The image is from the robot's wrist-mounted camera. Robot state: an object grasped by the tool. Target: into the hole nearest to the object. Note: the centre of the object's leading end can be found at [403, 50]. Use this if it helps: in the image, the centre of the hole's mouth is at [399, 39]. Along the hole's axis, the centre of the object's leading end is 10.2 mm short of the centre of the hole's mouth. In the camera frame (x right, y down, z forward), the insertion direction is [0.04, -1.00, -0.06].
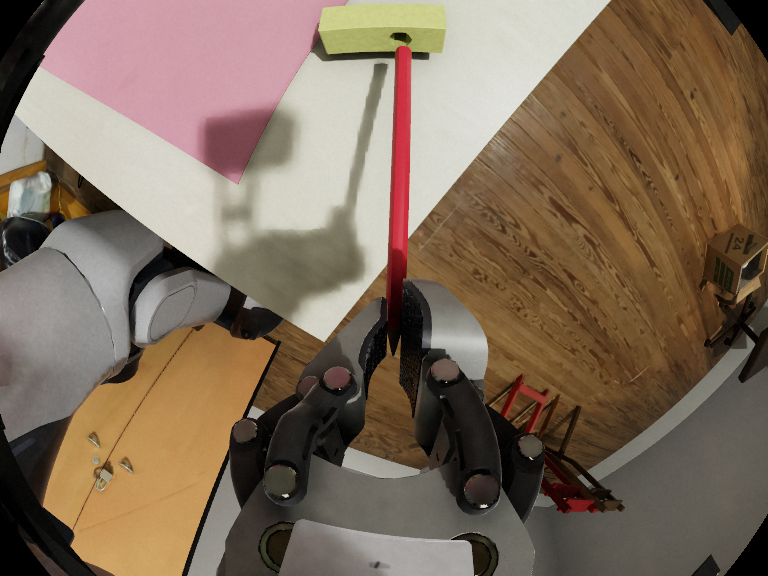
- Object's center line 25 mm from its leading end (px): [402, 84]
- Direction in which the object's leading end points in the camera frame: [0.04, -1.00, -0.03]
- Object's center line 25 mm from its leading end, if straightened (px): [402, 85]
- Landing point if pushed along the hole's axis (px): [403, 37]
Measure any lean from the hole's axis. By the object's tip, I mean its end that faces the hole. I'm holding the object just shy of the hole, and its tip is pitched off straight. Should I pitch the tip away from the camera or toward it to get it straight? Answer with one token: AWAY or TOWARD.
TOWARD
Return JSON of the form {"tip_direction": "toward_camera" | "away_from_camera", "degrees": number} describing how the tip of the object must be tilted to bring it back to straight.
{"tip_direction": "toward_camera", "degrees": 2}
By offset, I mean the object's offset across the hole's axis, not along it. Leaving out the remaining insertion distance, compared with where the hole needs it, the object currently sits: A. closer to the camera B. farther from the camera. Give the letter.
A
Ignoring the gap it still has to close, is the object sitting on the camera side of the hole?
Yes
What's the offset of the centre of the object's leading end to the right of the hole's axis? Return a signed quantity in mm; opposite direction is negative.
+2.1
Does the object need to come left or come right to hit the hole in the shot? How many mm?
Left, 2.1 mm
